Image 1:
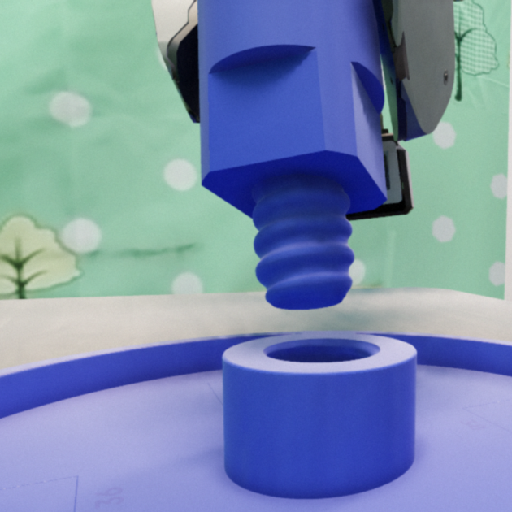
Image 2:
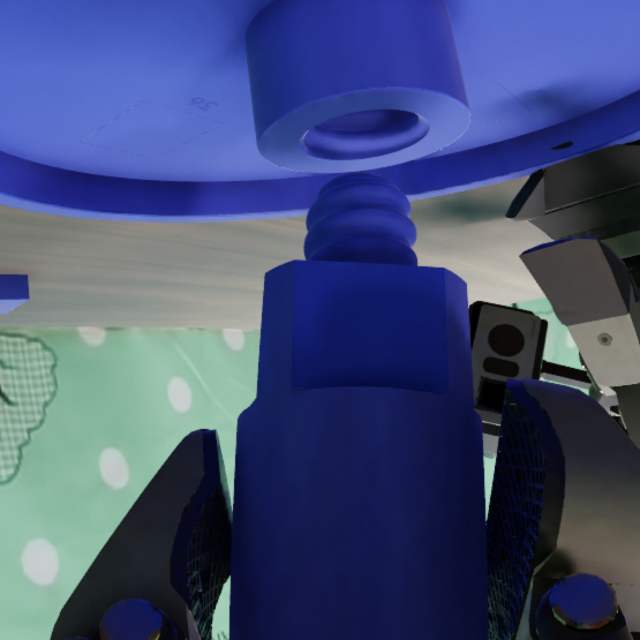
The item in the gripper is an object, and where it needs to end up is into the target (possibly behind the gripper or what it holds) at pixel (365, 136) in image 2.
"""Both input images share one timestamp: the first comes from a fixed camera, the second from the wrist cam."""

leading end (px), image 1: (307, 302)
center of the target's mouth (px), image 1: (323, 349)
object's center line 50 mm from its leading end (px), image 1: (294, 100)
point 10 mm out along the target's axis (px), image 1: (323, 306)
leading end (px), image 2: (360, 195)
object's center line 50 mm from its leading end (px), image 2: (359, 432)
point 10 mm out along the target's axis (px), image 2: (373, 182)
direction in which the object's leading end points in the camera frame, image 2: [0.00, -0.96, 0.29]
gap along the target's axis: 11.4 mm
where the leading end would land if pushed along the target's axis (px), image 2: (352, 145)
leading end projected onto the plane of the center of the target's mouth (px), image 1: (307, 352)

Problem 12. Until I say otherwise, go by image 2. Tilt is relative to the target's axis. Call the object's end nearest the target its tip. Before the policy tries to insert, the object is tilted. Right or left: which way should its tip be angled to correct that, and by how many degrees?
Left, 7 degrees

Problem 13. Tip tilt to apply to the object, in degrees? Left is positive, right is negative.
+7°

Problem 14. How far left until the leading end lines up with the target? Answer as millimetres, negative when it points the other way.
-2.9

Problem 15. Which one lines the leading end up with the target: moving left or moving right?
right

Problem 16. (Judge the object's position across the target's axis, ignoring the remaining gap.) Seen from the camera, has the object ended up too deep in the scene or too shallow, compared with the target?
Too deep

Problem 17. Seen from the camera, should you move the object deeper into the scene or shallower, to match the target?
Shallower

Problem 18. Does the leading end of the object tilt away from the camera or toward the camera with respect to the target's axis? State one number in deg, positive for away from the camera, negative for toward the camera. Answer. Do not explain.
18

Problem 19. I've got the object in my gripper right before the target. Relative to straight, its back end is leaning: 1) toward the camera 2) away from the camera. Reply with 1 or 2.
1

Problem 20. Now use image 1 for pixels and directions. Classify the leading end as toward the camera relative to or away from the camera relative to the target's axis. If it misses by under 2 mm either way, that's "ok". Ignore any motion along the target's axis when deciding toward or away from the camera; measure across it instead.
toward

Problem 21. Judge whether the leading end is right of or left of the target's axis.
left

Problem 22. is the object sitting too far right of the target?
no
